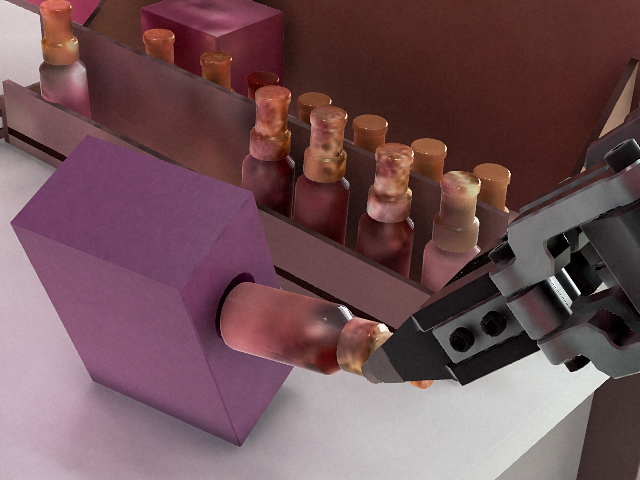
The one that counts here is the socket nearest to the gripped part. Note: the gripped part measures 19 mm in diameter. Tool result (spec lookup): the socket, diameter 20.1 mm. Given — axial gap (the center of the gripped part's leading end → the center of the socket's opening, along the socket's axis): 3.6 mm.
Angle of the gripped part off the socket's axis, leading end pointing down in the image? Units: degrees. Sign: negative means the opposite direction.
6
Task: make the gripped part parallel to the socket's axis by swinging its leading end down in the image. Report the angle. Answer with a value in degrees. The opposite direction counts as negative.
-6
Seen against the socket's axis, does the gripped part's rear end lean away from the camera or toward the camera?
toward
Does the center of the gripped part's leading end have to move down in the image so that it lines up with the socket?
no
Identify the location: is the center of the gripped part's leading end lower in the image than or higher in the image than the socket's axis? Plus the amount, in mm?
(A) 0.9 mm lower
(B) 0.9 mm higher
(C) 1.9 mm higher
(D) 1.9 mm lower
D
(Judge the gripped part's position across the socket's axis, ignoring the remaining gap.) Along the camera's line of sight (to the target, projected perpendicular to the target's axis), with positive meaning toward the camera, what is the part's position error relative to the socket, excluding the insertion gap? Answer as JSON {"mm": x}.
{"mm": 4.9}
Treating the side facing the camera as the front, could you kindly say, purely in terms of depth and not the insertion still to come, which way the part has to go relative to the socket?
Toward the back
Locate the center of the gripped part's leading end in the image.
(236, 314)
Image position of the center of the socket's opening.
(235, 306)
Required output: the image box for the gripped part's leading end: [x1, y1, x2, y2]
[217, 281, 255, 346]
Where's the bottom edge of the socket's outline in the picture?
(222, 340)
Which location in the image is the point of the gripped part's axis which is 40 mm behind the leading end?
(364, 347)
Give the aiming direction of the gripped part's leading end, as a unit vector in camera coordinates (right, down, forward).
[-0.86, -0.18, 0.48]
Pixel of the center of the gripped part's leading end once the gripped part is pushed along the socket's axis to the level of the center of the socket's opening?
(225, 309)
